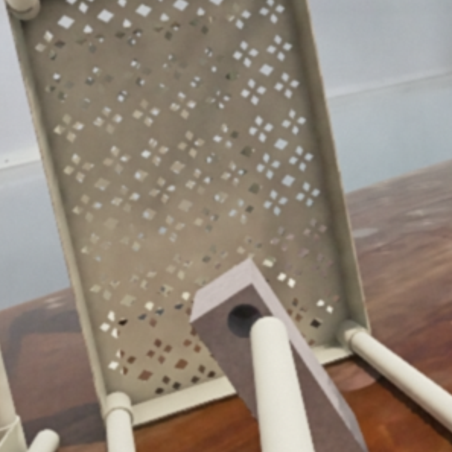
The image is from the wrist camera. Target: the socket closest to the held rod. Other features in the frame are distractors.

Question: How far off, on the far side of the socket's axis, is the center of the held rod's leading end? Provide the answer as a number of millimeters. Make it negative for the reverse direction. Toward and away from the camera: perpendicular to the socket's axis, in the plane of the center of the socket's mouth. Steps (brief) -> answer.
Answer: Leading end at (268, 333), socket at (244, 321)
Gap along the axis ≈ 34.7 mm
Pushed straight in, it lands at (265, 308)
Its miss has a component of 10.6 px nearer to the camera
Scale that way ≈ 2.03 px/mm
Offset = 10.6 / 2.03 = 5.2 mm
Answer: -5.2

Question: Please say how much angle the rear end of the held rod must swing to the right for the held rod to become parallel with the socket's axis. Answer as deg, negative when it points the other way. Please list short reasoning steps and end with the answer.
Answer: Leading end at (268, 333)
50 mm back along its center line: (278, 395)
If it were straight, that would be at (275, 383)
The difference has a component of 2.5 px to the right
At about 2.85 px/mm, that's 2.5 / 2.85 = 0.9 mm
Its rear end leans asin(0.9 / 50) = 1° that way, so its leading end points to the left
Answer: -1

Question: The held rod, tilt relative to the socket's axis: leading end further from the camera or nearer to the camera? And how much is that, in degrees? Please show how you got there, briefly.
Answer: If it were straight, the held rod would be seen about 20° from end-on
It's seen about 25° from end-on
Its rear end leans 25 - 20 = 5° further from the camera, so its leading end points nearer to the camera
Answer: 5° nearer

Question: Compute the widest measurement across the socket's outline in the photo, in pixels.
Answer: 35

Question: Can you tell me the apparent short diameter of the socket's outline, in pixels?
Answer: 34

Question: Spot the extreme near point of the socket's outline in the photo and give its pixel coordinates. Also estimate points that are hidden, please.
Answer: (243, 304)

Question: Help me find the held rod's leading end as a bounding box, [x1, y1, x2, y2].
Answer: [250, 316, 286, 350]

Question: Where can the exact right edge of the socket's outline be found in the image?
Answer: (262, 319)

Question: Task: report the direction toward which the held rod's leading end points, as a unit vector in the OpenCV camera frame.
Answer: [-0.09, -0.16, 0.98]
